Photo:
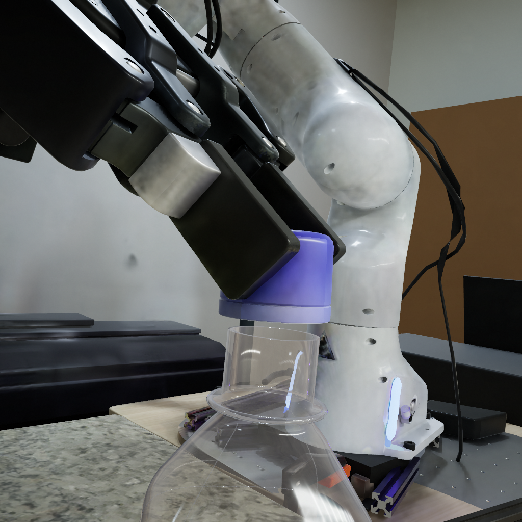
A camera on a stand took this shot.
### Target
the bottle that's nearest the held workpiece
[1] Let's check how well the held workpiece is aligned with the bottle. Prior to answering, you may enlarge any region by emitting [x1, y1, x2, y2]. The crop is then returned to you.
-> [170, 230, 340, 400]
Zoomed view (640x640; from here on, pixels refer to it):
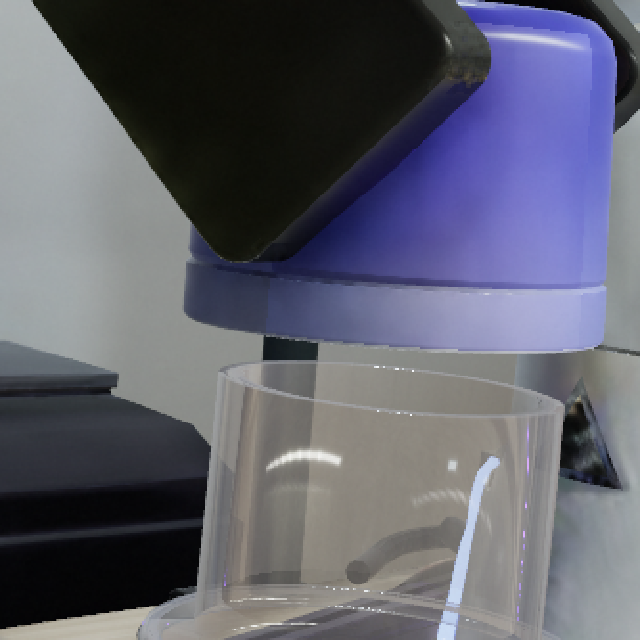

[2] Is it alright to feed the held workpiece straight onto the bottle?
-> Yes. It's lined up and straight, so push it straight on.

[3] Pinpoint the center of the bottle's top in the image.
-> (391, 387)

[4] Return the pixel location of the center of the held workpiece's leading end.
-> (392, 327)

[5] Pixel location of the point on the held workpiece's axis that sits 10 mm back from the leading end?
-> (401, 190)

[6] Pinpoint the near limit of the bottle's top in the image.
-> (389, 413)

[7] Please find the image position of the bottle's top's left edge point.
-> (217, 369)

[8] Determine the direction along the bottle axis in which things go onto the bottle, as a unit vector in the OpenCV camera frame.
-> [-0.10, 1.00, 0.00]

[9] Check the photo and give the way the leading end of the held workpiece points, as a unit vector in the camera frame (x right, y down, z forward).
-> [-0.07, 1.00, -0.01]

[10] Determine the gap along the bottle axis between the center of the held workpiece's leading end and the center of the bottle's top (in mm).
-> 4.3 mm

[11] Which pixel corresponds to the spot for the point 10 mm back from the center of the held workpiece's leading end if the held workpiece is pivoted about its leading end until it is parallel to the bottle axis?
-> (405, 191)

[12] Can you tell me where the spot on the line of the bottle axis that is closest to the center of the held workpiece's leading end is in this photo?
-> (397, 329)

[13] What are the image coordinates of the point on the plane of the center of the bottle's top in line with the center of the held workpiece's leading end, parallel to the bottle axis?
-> (386, 385)
